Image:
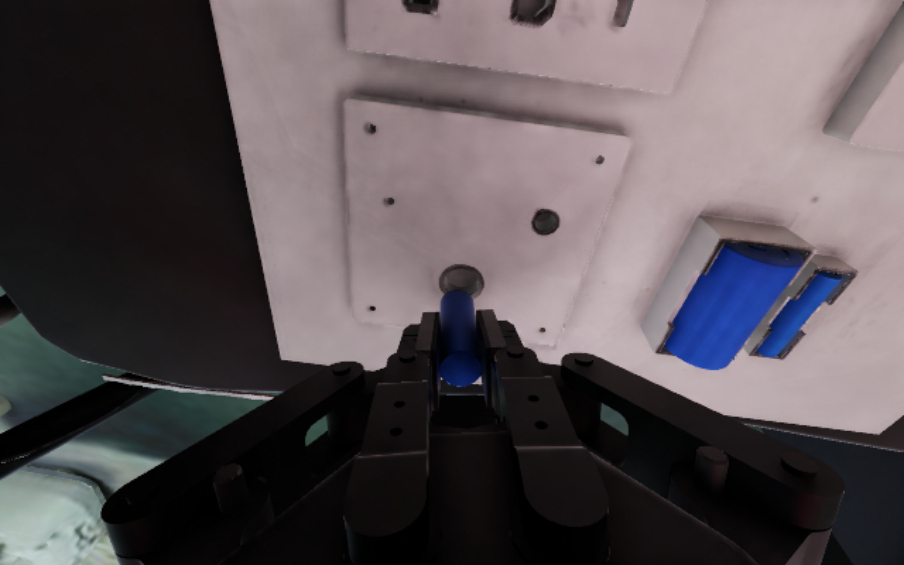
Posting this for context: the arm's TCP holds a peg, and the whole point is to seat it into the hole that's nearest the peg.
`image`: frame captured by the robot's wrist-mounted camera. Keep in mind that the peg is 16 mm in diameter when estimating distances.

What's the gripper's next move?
Swing the peg's tail end 3.9° left and 9.8° away from the camera, pivoting on its leading end. Move the peg 1.5 mm right and 4.9 mm towards the camera. Then push it straight in.
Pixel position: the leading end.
[456, 304]
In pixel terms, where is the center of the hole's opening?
[461, 283]
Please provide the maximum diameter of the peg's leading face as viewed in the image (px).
34 px
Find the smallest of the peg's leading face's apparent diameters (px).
29 px
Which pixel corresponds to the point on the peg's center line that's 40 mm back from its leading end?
[459, 354]
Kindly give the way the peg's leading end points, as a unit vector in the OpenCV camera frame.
[-0.02, -0.42, 0.91]
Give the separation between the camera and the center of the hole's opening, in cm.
18.8 cm
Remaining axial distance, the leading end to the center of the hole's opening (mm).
10.7 mm
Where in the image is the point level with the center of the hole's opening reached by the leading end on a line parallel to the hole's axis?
[457, 291]
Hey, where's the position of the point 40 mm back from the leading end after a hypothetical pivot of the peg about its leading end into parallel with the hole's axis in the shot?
[451, 367]
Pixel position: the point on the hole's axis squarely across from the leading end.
[460, 296]
